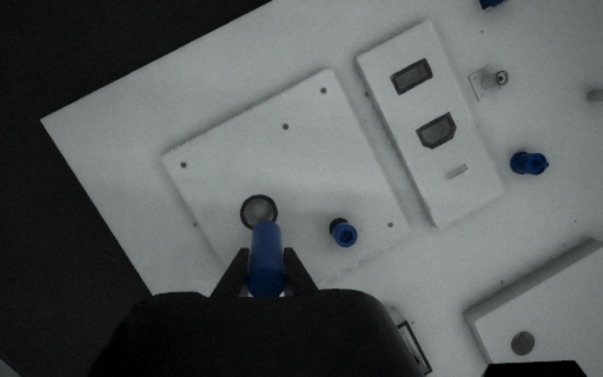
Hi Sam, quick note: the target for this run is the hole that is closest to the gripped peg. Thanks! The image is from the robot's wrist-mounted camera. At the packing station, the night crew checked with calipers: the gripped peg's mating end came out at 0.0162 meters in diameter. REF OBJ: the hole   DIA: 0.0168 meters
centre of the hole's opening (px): [258, 213]
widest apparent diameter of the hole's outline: 30 px
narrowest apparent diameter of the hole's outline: 28 px
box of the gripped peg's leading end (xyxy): [251, 220, 281, 246]
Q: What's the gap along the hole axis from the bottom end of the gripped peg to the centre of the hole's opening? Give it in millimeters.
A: Can't tell exactly when looking along the axis: roughly 8 to 30 mm. A side view would settle it.
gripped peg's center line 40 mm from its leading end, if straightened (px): [268, 255]
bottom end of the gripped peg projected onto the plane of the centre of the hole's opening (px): [266, 227]
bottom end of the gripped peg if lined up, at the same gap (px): [258, 218]
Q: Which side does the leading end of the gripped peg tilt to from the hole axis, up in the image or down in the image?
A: up
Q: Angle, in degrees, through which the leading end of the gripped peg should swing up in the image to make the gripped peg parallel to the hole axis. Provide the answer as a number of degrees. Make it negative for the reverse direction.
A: -11
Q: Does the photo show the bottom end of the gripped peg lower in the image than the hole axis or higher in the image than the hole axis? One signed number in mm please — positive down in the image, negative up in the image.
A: +9
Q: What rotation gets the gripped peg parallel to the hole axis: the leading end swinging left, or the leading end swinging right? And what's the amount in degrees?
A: left, 1°
